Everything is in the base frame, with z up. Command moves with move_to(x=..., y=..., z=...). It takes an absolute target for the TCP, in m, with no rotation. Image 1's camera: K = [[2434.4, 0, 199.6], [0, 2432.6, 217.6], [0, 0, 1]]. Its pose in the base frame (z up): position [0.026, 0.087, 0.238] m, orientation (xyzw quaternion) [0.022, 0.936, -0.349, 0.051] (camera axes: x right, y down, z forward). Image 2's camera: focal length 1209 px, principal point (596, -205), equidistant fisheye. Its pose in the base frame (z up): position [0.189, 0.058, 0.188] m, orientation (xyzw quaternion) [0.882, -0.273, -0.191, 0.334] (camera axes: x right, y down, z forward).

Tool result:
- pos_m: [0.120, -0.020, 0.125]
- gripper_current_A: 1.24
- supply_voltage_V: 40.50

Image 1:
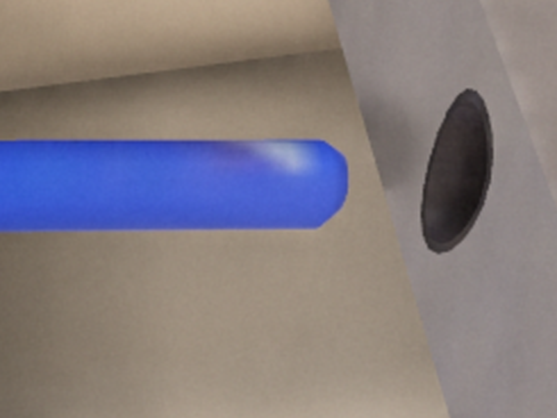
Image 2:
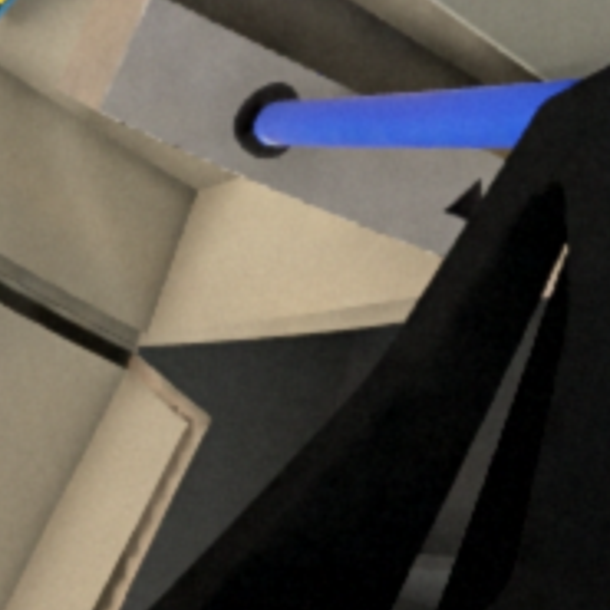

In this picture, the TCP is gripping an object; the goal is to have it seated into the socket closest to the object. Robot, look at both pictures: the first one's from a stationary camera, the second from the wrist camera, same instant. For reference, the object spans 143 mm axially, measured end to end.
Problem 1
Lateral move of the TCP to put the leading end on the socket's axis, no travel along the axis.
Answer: move_to(x=0.121, y=-0.024, z=0.124)
